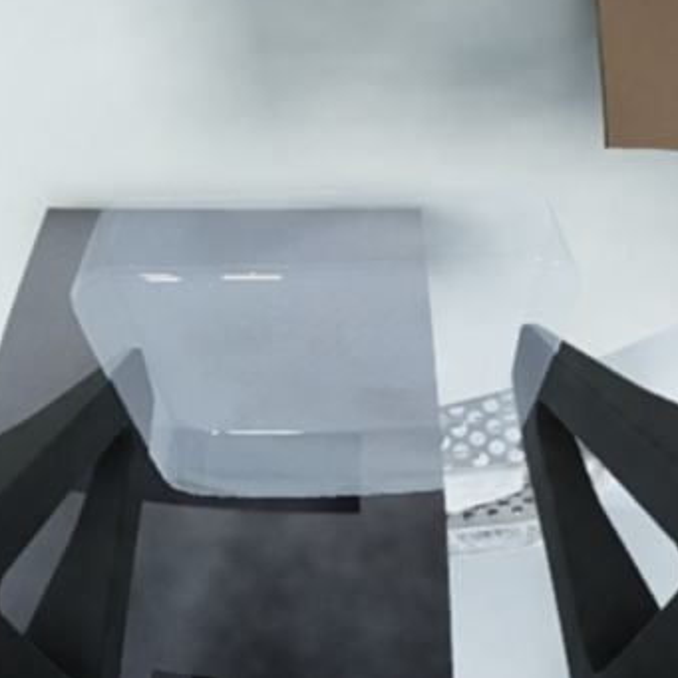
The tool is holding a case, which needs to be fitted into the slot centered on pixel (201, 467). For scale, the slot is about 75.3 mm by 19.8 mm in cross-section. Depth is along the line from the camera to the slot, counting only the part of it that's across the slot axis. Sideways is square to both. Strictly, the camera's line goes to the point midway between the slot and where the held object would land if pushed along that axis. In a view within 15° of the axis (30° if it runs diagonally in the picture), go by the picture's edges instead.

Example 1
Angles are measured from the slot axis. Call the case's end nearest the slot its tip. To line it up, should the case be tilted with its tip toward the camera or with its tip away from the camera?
Tilt it 8.7° with its tip away from the camera.
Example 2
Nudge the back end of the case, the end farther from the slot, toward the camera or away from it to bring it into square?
Toward the camera
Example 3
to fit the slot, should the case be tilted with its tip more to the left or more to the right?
right
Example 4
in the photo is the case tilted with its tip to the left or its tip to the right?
left
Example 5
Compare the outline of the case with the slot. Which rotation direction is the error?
Counterclockwise
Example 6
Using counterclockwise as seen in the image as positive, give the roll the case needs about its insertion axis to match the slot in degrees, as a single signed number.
-2.3
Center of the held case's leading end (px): [335, 463]
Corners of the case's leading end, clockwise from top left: [195, 432], [474, 423], [485, 485], [187, 495]
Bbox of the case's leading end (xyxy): [187, 423, 485, 495]
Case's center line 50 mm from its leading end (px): [327, 328]
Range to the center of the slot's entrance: 15.1 cm
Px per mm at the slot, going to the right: 4.1
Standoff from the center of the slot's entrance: 6.3 mm
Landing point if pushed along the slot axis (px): [336, 471]
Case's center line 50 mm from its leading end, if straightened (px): [327, 374]
